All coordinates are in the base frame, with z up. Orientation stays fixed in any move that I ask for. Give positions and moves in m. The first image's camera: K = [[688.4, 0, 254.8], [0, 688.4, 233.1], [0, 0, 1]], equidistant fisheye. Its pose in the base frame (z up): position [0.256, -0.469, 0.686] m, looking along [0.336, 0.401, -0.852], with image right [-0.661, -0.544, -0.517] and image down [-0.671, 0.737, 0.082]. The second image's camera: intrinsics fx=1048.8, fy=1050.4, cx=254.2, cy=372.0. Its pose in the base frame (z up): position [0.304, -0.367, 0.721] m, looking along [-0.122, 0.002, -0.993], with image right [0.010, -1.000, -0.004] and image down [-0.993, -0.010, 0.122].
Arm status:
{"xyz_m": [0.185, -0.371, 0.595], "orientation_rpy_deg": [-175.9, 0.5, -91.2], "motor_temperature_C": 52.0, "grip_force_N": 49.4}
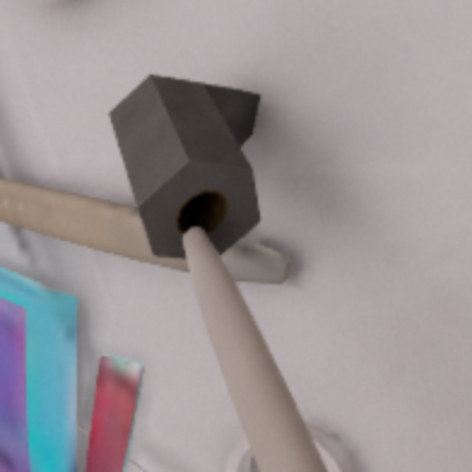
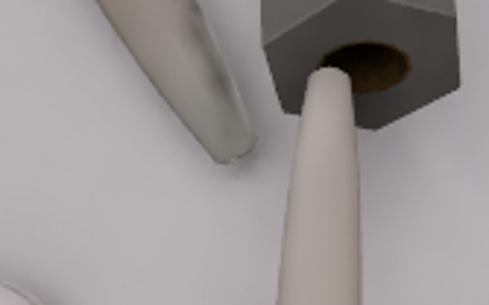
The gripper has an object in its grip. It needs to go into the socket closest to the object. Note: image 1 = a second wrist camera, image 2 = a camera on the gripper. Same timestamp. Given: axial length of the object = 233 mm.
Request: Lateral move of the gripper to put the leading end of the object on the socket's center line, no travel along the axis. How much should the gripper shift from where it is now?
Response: [0.000, -0.006, 0.000]
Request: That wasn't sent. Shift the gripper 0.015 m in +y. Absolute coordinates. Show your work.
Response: Now at [0.185, -0.371, 0.595]
Move by [0.000, 0.015, 0.000]
x: 0.185 + 0.000 = 0.185
y: -0.371 + 0.015 = -0.356
z: 0.595 + 0.000 = 0.595
Answer: [0.185, -0.356, 0.595]
